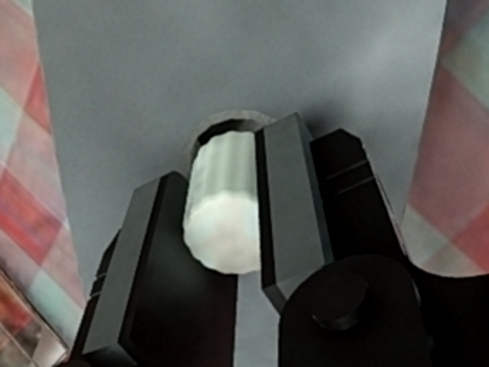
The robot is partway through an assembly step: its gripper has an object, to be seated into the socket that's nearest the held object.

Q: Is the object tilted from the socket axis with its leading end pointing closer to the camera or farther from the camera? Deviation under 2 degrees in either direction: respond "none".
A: farther
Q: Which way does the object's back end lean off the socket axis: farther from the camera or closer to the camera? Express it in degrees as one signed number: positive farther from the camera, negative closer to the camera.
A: -3
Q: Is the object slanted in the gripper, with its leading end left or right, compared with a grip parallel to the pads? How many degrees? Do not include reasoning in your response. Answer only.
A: right, 1 degree
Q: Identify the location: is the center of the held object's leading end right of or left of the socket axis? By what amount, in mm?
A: left, 0.1 mm
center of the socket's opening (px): (240, 162)
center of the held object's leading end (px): (239, 169)
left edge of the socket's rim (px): (189, 159)
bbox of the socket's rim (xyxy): [190, 118, 291, 203]
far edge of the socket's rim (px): (237, 203)
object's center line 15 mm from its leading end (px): (235, 222)
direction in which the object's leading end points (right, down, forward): [0.06, -0.57, 0.82]
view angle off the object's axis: 30 degrees
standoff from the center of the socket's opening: 2.6 mm
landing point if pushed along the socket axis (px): (239, 161)
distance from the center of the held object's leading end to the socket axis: 0.3 mm
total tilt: 3 degrees
